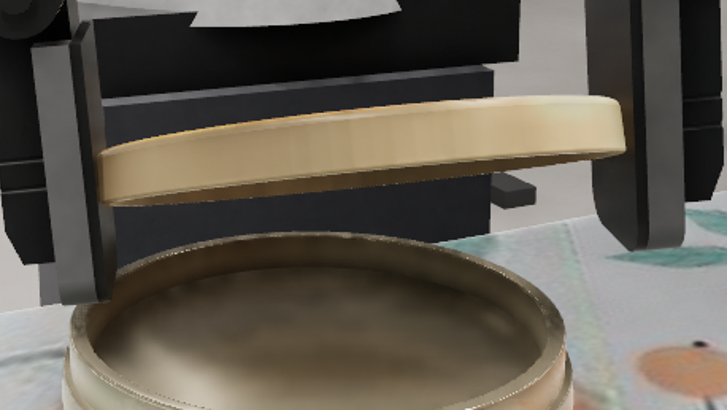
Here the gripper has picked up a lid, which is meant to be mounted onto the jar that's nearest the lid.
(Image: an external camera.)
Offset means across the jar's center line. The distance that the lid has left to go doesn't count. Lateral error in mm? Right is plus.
6 mm

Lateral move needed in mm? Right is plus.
-6 mm

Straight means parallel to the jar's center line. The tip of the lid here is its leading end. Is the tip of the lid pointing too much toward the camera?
Yes

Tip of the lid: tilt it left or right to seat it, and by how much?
Left by 6.3°

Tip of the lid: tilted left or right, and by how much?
Right by 6.3°

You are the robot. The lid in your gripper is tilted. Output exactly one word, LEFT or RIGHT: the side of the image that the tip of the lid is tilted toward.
RIGHT

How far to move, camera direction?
1 mm toward the camera.

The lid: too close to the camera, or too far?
Too far
